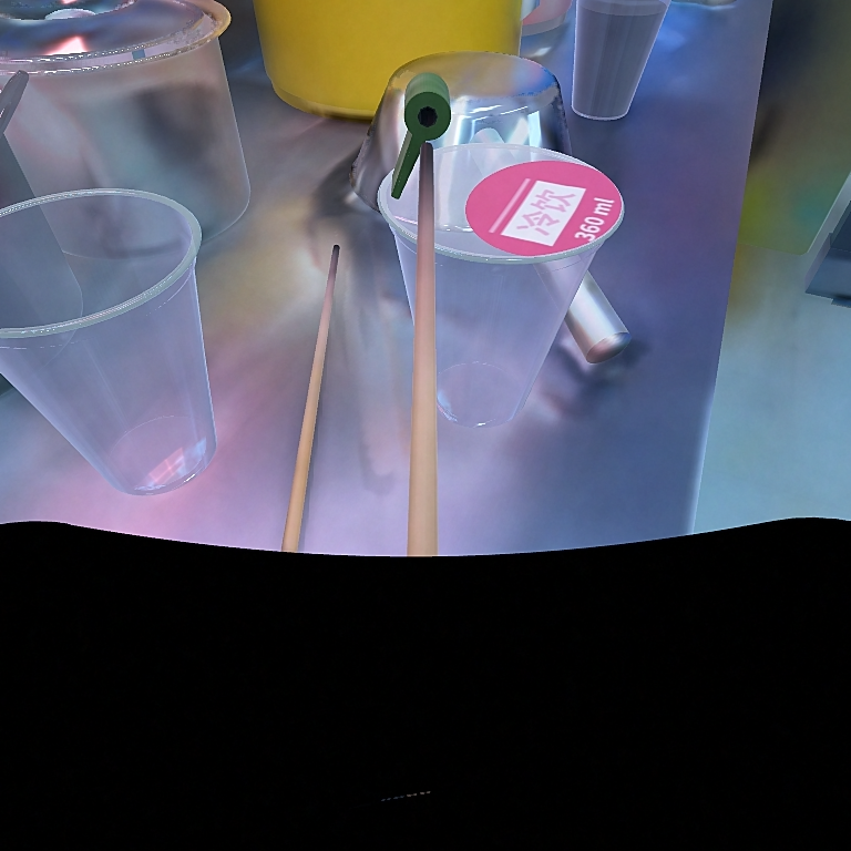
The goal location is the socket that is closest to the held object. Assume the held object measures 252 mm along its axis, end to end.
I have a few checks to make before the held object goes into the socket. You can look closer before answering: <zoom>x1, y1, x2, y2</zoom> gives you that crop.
<zoom>330, 80, 470, 220</zoom>
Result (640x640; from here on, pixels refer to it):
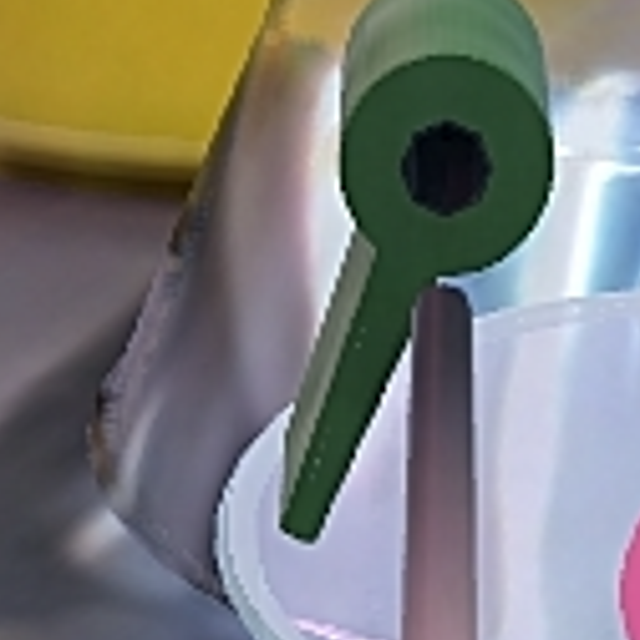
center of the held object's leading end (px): (442, 312)
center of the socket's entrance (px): (446, 168)
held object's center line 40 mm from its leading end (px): (439, 610)
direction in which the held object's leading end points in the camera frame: [0.01, -0.80, 0.60]
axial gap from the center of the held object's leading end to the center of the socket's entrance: 13.8 mm
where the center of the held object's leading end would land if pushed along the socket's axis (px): (440, 239)
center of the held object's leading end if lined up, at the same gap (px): (448, 239)

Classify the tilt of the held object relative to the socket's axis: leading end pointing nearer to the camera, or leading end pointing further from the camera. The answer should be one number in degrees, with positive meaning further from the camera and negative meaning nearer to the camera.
-5

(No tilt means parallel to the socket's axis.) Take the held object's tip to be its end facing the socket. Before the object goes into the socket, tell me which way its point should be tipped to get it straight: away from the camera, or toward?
Away

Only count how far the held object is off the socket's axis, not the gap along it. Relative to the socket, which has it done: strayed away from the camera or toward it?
away

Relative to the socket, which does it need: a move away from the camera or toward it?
toward

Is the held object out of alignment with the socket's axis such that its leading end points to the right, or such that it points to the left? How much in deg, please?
right, 1°
